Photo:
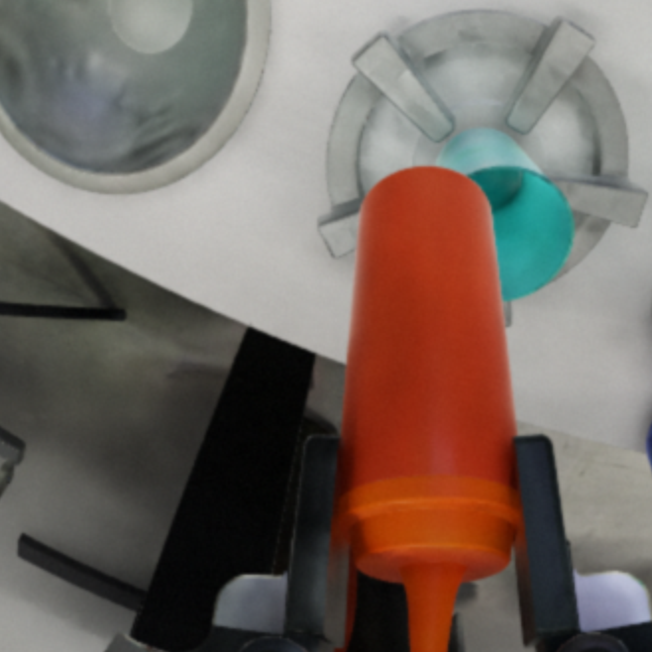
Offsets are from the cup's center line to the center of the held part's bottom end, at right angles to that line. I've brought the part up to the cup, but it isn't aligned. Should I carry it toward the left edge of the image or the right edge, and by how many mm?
The right edge, 20 mm
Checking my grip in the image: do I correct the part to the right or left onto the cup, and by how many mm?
Right, 20 mm
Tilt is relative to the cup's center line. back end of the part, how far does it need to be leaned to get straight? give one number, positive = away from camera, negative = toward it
-17°
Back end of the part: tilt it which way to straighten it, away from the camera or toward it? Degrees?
Toward the camera, 17°
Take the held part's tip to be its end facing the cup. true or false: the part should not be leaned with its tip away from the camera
false
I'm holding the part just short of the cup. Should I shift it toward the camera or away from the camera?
I should shift it away from the camera.
